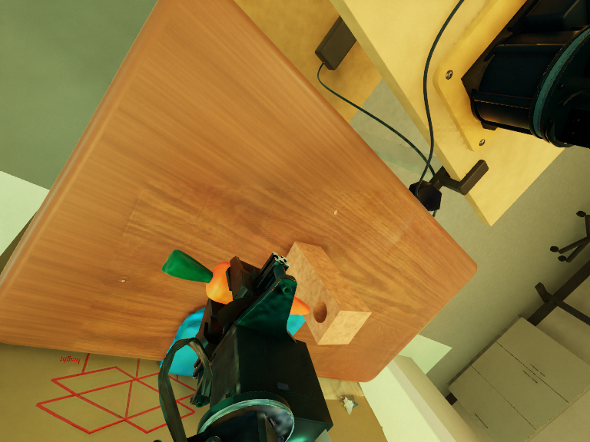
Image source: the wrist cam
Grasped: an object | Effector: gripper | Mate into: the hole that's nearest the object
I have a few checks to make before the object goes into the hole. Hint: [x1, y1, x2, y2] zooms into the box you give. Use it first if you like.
[260, 270, 360, 370]
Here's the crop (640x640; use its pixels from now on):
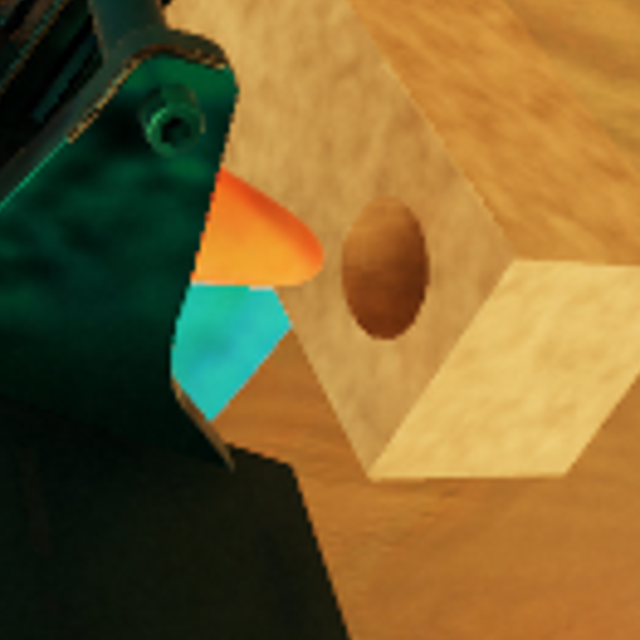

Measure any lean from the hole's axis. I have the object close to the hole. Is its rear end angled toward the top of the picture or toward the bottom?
Top

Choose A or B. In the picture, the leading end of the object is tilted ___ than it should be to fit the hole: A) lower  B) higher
A

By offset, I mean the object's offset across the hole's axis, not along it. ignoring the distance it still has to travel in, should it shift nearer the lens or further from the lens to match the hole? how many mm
nearer the lens, 2 mm

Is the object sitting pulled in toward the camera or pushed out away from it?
Pushed out away from the camera, 2 mm.

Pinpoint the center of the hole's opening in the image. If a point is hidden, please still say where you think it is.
(383, 266)

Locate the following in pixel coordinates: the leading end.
(317, 261)

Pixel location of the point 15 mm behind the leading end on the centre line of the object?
(236, 233)

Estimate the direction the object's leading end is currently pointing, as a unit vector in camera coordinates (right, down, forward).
[0.75, 0.42, 0.50]

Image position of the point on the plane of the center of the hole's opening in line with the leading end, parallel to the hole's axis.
(372, 265)

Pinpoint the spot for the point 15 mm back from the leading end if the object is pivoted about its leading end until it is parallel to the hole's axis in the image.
(229, 256)
